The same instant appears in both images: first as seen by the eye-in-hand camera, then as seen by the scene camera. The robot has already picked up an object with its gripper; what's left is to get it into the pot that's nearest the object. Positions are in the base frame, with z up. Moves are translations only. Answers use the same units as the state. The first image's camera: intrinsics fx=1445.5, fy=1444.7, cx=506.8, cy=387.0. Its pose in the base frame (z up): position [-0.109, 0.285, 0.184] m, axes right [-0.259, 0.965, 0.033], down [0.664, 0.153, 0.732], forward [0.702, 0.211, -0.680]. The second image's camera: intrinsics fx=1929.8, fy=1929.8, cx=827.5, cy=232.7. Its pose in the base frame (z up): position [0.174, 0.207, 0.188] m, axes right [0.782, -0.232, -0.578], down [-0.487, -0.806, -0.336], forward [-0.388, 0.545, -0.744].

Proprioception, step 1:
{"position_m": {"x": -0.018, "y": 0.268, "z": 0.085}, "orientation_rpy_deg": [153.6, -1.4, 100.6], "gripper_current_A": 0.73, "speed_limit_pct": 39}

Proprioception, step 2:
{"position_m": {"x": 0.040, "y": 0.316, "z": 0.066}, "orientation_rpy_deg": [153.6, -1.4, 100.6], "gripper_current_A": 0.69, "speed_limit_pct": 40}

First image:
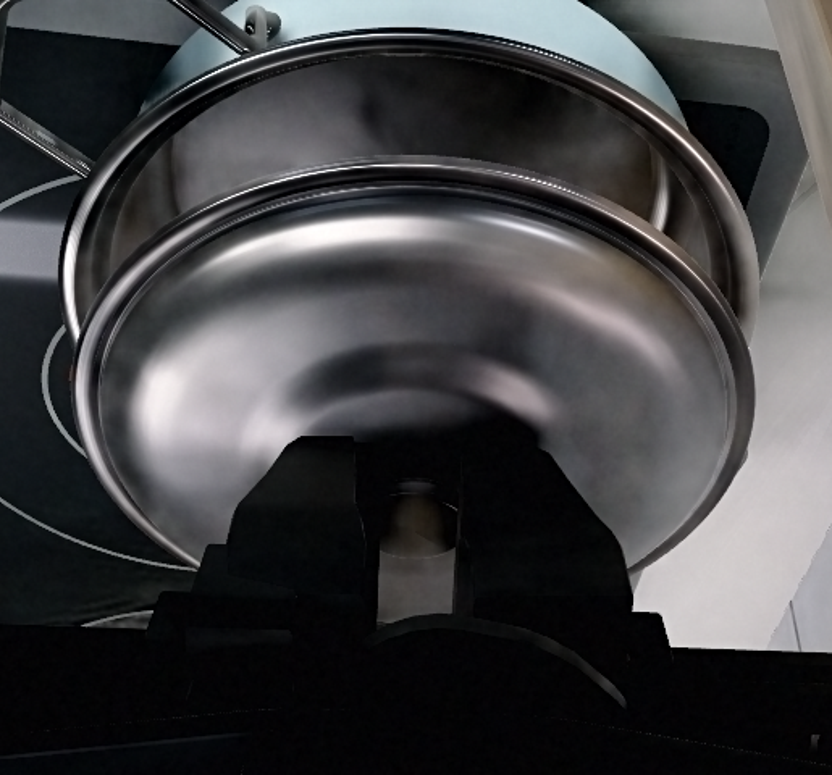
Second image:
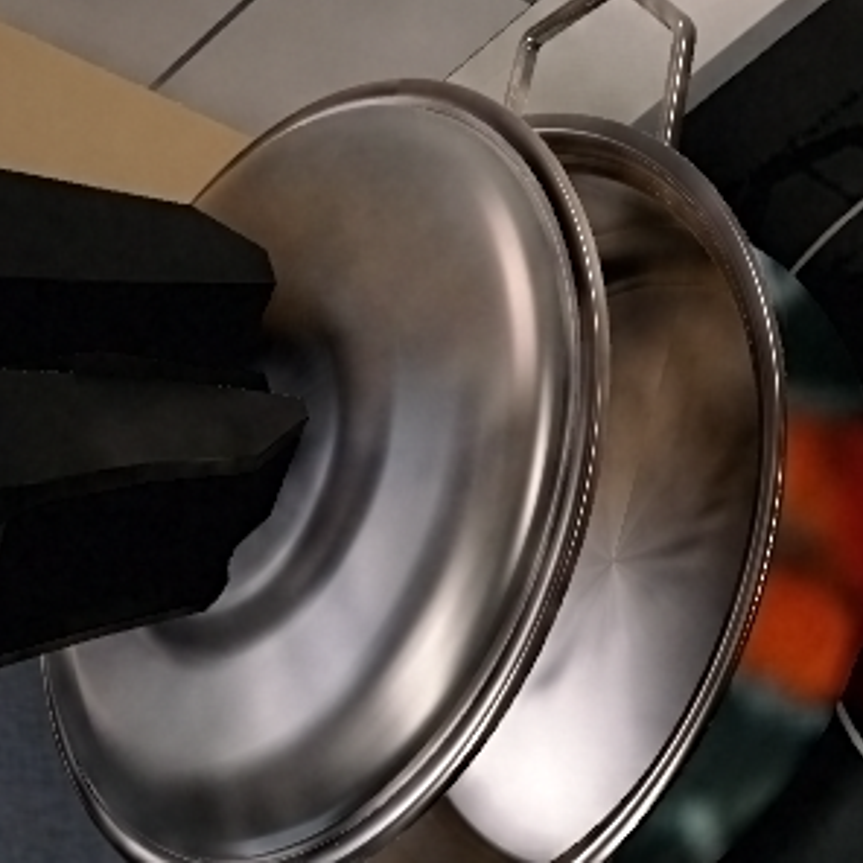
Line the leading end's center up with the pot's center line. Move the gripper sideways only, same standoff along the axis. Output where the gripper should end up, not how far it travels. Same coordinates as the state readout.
{"x": 0.041, "y": 0.316, "z": 0.066}
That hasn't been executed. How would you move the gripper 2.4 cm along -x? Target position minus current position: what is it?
{"x": -0.024, "y": 0.000, "z": 0.000}
